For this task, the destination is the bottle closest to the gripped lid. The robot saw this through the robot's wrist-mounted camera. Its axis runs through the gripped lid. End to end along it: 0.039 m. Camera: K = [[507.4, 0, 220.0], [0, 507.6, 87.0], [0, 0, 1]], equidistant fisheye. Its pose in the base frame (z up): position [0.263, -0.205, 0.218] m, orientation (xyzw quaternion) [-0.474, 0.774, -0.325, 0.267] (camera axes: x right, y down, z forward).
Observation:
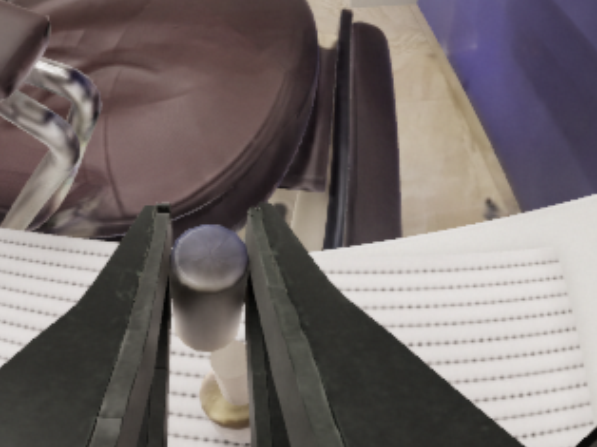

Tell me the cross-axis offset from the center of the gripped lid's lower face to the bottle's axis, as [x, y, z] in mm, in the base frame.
[-2.1, -2.8, 0.0]
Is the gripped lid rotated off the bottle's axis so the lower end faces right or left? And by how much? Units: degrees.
6° left
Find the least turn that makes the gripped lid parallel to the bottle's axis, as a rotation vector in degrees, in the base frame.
[-5, 8, 0]
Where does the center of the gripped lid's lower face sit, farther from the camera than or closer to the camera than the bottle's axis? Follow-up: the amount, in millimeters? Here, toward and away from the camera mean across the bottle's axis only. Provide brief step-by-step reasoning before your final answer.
Lower end at [207, 323], bottle at [230, 358]
Gap along the axis ≈ 25.1 mm
Pushed straight on, it lands at [218, 356]
Its miss has a component of 5.3 px farther from the camera
Scale that way ≈ 3.25 px/mm
Offset = 5.3 / 3.25 = 1.6 mm
=> 1.6 mm farther
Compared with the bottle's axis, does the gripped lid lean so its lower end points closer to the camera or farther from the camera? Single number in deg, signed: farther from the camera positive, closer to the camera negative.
7
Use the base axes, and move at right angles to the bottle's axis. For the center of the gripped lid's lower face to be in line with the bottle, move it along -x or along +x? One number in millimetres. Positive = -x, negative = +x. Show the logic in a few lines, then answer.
Move right ≈ 3.1 mm, along [-0.15, -0.99, 0.00]
Move farther from the camera ≈ -1.6 mm, along [0.99, -0.15, 0.00]
x: 3.1 × -0.15 + -1.6 × 0.99 = -2.0 mm
=> 2.0
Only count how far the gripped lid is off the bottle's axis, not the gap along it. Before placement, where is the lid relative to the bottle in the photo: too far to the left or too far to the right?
It's too far to the left.
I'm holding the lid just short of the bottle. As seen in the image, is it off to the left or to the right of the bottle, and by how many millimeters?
To the left, 3.1 mm
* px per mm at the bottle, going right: 3.6
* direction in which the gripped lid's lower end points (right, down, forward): [-0.03, 0.70, 0.71]
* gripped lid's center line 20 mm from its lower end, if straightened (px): [194, 286]
